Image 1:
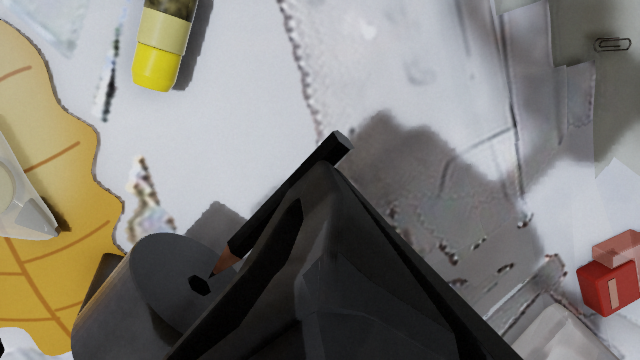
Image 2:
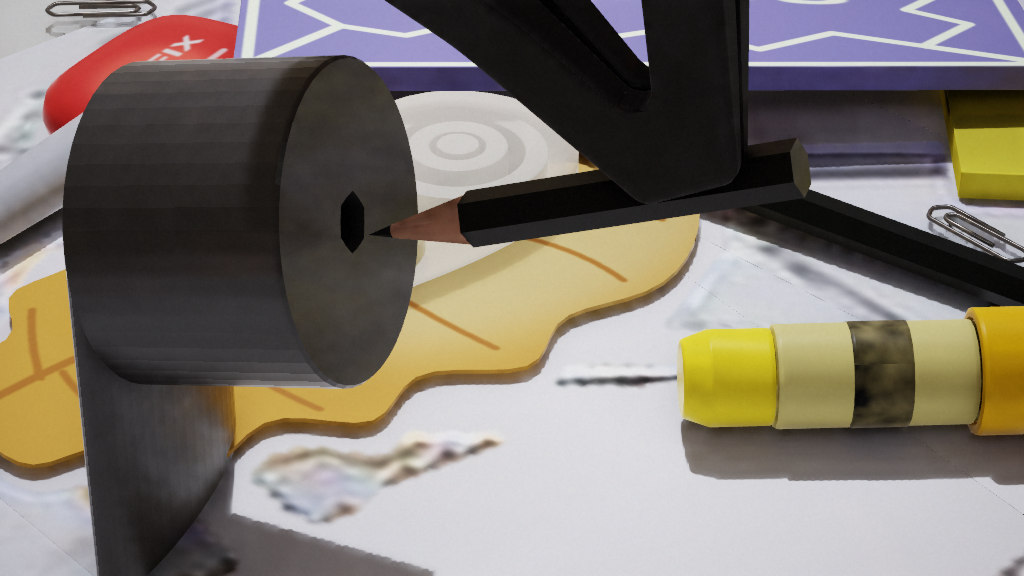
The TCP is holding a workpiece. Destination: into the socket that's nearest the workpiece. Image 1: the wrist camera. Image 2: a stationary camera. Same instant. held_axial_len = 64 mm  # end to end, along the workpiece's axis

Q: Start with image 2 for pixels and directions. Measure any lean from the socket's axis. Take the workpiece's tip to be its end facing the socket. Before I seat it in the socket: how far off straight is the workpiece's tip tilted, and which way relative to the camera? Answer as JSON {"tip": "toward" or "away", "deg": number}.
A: {"tip": "away", "deg": 4}

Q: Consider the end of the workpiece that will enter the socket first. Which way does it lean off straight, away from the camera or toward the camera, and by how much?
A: Away from the camera, 4°

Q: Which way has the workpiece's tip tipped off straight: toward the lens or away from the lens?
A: Away from the lens, by 4°.

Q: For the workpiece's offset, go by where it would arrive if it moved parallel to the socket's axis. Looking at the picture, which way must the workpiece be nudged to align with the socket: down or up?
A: Up

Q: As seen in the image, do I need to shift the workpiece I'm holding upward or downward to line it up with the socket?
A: upward

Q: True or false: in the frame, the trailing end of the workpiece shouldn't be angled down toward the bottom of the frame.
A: False

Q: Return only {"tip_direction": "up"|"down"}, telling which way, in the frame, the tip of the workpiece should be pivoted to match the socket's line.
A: {"tip_direction": "up"}

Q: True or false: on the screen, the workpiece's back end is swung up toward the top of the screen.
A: True
